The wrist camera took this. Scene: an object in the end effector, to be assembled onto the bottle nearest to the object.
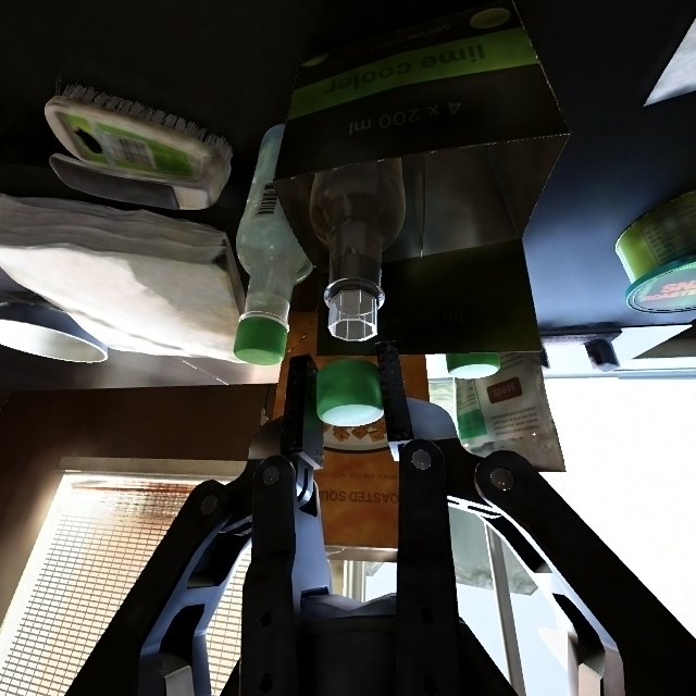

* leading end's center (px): (349, 375)
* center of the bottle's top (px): (352, 330)
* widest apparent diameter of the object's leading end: 64 px
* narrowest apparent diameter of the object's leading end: 31 px
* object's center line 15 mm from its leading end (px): (351, 411)
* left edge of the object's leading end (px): (316, 376)
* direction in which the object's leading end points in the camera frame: [-0.05, -0.83, 0.56]
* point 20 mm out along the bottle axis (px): (351, 376)
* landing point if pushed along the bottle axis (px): (350, 335)
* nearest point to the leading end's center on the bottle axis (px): (351, 372)
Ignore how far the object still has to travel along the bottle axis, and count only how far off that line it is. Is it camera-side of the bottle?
No.
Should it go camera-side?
Yes.
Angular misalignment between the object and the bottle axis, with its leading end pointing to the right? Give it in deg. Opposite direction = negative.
-5
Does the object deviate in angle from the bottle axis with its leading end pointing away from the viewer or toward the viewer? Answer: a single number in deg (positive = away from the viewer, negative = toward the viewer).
+10
